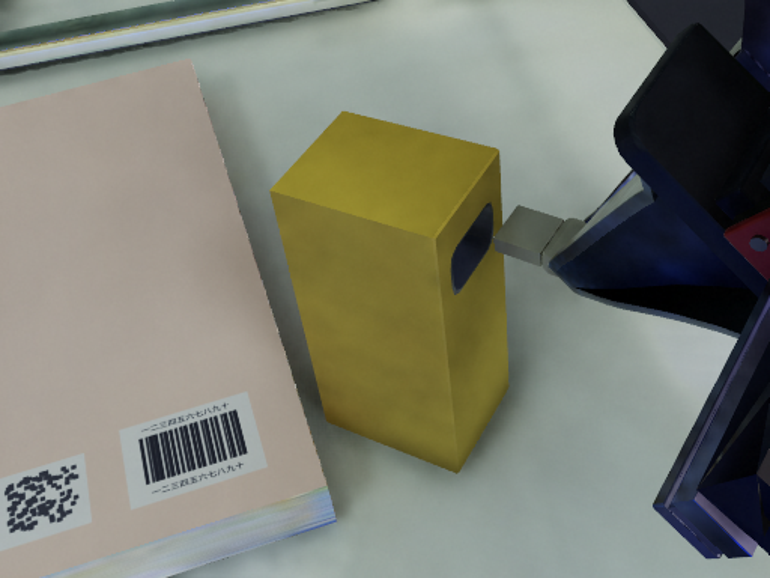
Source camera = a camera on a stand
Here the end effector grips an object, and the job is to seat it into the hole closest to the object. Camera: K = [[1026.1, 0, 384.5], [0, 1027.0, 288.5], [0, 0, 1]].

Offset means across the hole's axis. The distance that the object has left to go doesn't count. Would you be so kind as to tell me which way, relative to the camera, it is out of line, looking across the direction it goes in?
Away from the camera

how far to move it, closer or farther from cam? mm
closer, 5.1 mm

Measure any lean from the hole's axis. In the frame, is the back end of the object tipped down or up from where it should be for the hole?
down

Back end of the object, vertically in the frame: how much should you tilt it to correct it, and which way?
3°, up

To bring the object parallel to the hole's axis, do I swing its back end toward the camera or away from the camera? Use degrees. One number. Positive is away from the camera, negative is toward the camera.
3

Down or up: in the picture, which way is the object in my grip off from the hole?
up

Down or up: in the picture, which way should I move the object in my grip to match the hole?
down
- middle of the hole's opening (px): (472, 248)
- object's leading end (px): (505, 227)
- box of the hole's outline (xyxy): [451, 200, 492, 296]
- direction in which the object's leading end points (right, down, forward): [-0.83, -0.32, 0.46]
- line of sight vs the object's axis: 68 deg

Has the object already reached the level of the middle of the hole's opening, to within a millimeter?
no
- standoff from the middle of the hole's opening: 4.4 mm
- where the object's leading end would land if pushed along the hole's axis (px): (488, 222)
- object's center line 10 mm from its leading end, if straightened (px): (546, 238)
